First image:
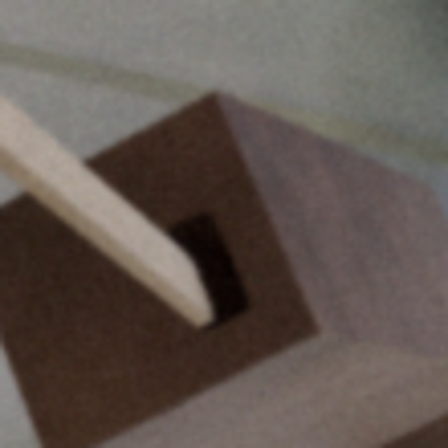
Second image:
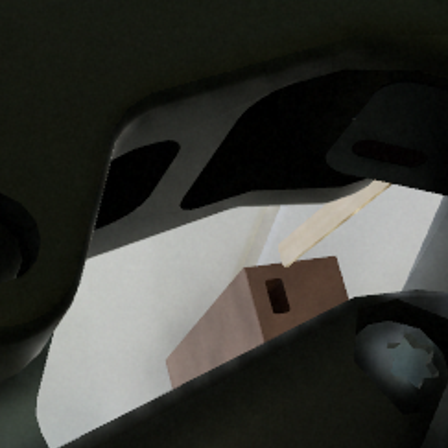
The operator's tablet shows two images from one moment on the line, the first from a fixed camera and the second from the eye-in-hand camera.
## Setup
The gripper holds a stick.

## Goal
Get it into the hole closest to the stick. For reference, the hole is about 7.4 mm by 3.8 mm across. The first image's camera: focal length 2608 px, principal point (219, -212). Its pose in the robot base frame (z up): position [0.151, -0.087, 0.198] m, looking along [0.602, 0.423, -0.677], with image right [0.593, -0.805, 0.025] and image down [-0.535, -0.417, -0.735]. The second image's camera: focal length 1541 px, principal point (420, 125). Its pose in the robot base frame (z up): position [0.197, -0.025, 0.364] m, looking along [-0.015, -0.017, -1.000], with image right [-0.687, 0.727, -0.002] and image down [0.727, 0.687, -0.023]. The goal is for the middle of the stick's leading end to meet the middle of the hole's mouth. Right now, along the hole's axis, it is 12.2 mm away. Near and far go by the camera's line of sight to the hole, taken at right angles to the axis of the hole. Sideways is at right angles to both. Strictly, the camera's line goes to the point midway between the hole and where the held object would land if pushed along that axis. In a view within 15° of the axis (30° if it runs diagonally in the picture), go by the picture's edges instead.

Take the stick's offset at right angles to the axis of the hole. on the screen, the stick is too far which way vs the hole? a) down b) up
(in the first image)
a
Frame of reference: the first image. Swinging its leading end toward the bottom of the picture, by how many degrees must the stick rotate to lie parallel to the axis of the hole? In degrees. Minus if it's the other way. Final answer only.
-10
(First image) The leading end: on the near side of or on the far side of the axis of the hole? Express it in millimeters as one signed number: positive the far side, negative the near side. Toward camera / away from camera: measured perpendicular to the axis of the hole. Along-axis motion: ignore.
-4.3
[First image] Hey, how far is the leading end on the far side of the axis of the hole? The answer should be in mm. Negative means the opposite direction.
-4.3
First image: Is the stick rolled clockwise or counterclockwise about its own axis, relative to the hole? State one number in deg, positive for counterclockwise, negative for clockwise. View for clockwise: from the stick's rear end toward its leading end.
2
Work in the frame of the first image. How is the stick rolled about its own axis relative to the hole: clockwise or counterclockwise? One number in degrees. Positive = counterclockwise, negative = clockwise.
2
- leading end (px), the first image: (194, 292)
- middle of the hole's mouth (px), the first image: (206, 270)
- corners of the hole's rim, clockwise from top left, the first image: (160, 232), (209, 207), (253, 308), (202, 334)
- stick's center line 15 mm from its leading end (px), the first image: (109, 221)
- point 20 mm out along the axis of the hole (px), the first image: (88, 240)
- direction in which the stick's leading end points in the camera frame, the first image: [0.31, 0.43, 0.85]
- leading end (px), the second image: (283, 255)
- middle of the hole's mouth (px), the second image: (277, 296)
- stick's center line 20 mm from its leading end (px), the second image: (315, 229)
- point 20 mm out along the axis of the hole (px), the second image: (314, 256)
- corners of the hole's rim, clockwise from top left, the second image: (264, 280), (281, 277), (291, 311), (273, 314)
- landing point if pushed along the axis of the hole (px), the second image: (261, 279)
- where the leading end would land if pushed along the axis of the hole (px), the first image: (260, 307)
